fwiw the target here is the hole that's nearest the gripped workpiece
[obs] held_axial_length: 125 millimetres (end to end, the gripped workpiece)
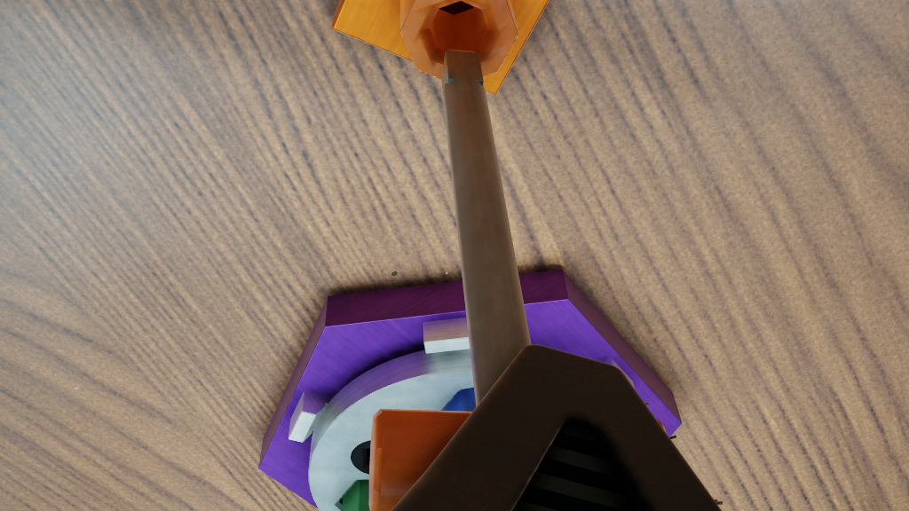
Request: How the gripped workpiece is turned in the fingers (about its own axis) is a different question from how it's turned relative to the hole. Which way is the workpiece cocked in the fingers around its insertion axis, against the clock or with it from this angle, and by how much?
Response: Against the clock, 9°
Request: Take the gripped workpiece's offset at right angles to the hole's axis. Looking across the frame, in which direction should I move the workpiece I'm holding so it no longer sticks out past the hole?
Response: To the right.
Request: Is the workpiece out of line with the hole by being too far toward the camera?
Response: No
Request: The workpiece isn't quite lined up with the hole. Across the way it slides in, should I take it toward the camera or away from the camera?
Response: toward
